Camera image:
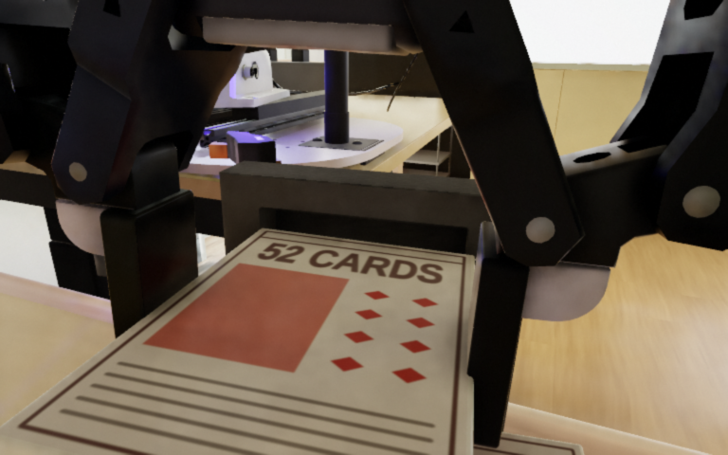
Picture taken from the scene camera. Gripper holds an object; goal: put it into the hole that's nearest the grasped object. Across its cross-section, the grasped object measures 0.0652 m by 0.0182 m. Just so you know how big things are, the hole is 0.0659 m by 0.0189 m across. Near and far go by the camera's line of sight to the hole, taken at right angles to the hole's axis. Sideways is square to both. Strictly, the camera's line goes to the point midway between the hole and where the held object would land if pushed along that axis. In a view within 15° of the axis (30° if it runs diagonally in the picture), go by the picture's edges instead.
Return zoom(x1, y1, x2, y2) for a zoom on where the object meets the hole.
zoom(170, 25, 600, 455)
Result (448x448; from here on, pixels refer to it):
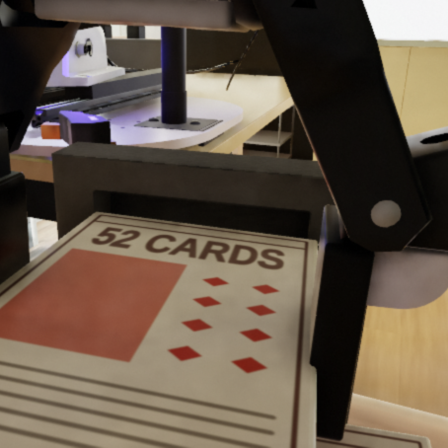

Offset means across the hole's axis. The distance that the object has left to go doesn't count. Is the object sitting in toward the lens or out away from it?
out

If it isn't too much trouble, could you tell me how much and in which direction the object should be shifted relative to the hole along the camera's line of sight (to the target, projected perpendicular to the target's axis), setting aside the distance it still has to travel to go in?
3.2 mm toward the camera

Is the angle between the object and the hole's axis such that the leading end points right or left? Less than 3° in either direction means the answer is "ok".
ok

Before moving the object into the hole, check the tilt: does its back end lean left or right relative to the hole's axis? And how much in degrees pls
1° left

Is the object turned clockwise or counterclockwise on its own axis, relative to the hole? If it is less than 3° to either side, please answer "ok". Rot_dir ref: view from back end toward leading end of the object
ok

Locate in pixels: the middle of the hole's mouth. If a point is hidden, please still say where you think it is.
(196, 229)

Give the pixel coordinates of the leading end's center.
(200, 253)

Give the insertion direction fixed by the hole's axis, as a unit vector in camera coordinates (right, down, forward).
[0.21, -0.33, 0.92]

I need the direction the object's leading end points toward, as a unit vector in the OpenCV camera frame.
[0.22, -0.32, 0.92]

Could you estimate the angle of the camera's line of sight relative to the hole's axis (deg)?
25

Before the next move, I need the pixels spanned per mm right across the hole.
3.3

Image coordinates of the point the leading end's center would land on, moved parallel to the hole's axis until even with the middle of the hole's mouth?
(204, 245)
